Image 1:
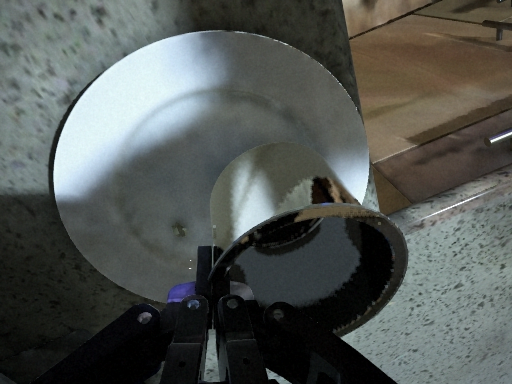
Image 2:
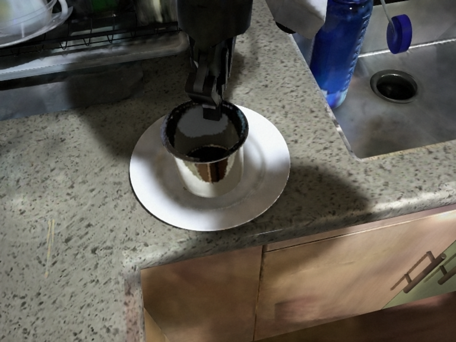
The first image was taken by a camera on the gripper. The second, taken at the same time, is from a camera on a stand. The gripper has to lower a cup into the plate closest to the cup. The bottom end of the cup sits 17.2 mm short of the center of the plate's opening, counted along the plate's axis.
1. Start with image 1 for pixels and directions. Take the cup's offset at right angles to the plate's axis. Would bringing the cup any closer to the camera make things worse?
Yes
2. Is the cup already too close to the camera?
Yes
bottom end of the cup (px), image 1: [272, 197]
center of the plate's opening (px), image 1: [224, 202]
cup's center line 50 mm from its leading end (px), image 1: [293, 245]
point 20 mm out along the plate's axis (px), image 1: [227, 217]
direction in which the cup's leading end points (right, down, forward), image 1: [-0.19, -0.53, 0.83]
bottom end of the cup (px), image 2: [210, 170]
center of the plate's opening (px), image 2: [208, 158]
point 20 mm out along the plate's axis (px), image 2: [207, 149]
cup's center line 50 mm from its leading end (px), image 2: [207, 146]
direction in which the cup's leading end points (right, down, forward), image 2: [0.05, 0.58, 0.81]
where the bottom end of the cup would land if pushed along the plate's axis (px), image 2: [211, 177]
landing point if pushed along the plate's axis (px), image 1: [267, 185]
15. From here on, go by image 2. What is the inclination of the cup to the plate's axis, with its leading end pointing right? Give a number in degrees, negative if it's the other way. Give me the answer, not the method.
2
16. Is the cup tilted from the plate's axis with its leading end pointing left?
no
